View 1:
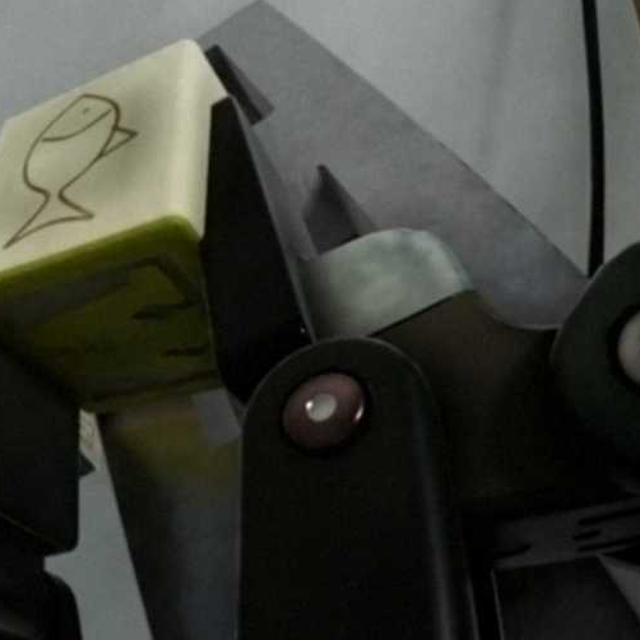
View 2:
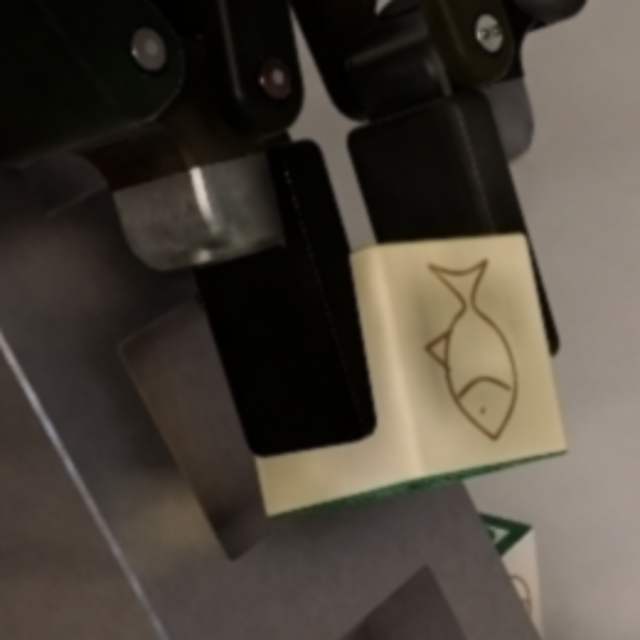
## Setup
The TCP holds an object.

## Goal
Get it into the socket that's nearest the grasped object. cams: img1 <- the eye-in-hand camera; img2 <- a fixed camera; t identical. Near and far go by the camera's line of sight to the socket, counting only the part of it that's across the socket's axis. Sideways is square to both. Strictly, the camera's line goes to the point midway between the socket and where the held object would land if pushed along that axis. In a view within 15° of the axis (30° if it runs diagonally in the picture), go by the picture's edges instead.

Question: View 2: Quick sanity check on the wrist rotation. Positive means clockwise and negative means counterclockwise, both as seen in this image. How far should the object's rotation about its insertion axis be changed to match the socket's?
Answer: -21°

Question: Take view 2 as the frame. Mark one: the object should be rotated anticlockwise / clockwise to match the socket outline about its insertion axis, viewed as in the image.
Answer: anticlockwise

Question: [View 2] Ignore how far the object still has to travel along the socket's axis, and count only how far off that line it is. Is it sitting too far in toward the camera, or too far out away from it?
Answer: Too far out away from it

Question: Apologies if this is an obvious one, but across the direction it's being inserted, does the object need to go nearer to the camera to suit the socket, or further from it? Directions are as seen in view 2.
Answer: nearer

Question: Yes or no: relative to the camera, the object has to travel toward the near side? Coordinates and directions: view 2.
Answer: Yes

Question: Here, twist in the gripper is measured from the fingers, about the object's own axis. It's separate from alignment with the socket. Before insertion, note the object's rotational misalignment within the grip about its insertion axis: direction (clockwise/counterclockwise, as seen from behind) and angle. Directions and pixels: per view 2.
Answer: Clockwise, 11°

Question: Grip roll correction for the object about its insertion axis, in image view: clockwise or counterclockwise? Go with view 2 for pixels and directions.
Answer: counterclockwise

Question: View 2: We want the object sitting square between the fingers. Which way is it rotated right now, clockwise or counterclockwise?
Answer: Right now it's rotated clockwise, by 11°.
